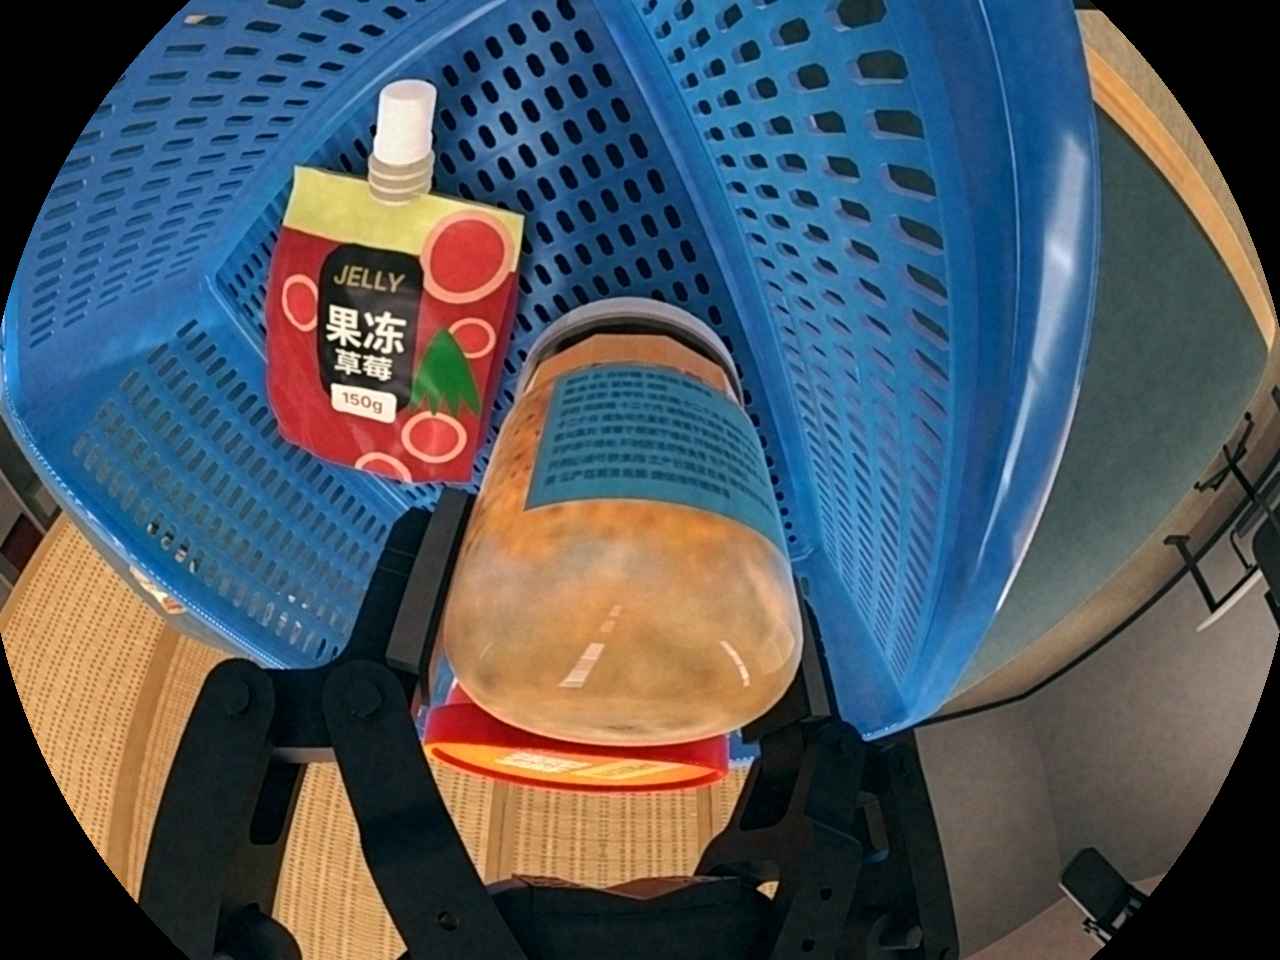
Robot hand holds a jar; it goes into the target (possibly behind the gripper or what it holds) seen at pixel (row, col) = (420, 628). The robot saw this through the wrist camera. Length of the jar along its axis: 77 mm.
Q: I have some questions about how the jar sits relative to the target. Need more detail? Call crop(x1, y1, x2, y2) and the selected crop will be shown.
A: crop(240, 70, 1030, 860)
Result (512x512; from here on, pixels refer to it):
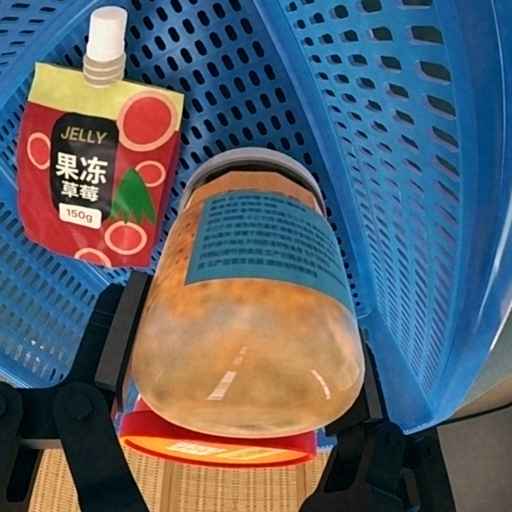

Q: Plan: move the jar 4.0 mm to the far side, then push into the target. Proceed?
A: Yes. It's already straight, so go ahead.
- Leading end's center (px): (252, 235)
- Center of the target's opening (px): (251, 227)
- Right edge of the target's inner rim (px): (320, 231)
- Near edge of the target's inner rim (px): (254, 163)
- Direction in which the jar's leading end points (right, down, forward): [0.01, -0.72, 0.69]
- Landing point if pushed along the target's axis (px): (253, 220)
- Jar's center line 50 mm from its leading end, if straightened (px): (248, 338)
